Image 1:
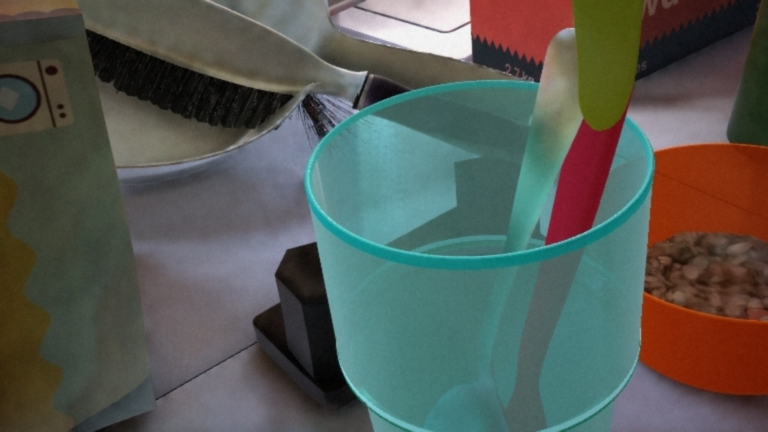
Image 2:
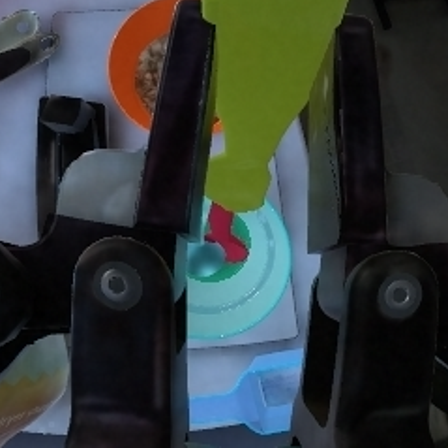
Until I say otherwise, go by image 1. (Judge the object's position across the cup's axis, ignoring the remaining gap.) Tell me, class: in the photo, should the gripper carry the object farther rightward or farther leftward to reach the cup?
It should carry it farther leftward.

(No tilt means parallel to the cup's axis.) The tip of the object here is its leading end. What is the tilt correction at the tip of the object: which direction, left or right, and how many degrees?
Right, 8°

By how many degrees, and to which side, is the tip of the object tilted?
8° to the left

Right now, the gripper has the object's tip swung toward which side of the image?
Left

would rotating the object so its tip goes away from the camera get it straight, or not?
yes

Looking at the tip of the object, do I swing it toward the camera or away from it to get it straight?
Away
